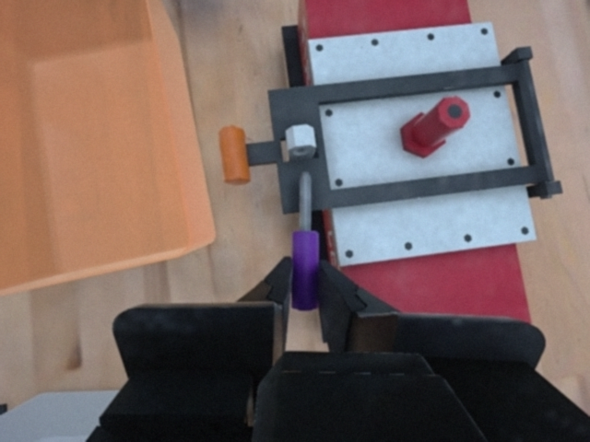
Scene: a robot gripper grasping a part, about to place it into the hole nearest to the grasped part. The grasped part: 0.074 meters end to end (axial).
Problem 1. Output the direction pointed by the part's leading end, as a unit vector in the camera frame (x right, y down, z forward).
[0.01, -0.99, 0.13]
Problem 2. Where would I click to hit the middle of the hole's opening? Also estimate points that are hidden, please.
x=301, y=151
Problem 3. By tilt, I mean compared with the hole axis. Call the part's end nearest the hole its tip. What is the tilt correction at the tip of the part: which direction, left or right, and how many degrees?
Left, 8°
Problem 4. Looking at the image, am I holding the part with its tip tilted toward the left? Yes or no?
No
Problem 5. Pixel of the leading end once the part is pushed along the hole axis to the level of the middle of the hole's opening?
x=302, y=149
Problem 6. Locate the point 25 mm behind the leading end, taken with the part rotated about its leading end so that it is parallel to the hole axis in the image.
x=311, y=215
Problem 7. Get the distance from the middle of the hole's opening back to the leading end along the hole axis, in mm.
13.6
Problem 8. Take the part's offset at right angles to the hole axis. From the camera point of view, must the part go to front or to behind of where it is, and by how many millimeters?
To behind, 3.4 mm
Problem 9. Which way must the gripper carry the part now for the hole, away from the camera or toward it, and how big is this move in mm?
Away from the camera, 3.4 mm.
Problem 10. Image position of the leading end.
x=305, y=172
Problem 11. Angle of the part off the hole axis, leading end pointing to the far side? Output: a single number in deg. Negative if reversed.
5
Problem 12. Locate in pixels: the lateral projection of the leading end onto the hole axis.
x=304, y=174
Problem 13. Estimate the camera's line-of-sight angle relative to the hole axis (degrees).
68
